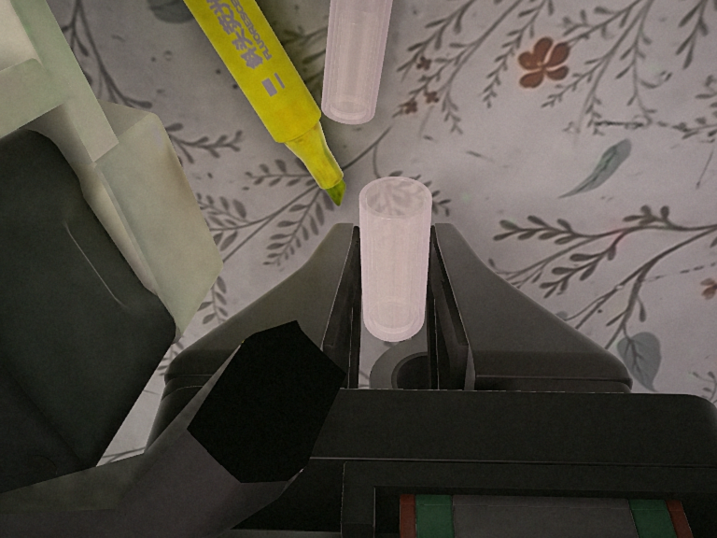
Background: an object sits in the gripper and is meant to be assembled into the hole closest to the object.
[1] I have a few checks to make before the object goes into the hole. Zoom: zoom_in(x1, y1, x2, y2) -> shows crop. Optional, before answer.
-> zoom_in(220, 130, 570, 480)
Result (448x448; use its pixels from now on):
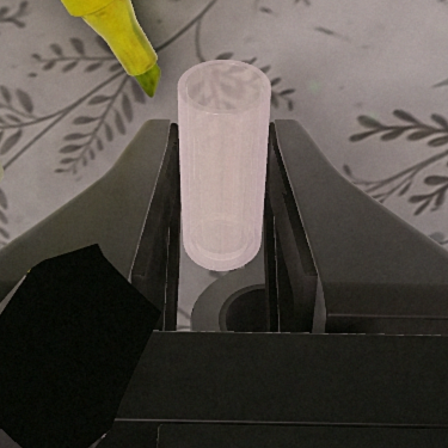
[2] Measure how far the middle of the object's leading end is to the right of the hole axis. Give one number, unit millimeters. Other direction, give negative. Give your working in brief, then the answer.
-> Leading end at [221, 242], hole at [271, 321]
Gap along the axis ≈ 20.9 mm
Pushed straight in, it lands at [220, 318]
Its miss has a component of 50.9 px left
Scale that way ≈ 4.95 px/mm
Offset = 50.9 / 4.95 = 10.3 mm
So: -10.3
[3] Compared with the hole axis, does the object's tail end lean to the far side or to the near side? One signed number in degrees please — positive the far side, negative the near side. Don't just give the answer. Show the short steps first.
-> If it were straight, the object would be seen about 47° from end-on
It's seen about 44° from end-on
Its tail end leans 47 - 44 = 3° to the near side, so its leading end points to the far side
So: -3
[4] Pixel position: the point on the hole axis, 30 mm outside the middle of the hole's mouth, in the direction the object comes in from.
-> [278, 208]
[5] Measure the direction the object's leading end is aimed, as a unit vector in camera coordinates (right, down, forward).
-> [0.02, 0.75, 0.67]
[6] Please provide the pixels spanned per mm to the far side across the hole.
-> 3.7
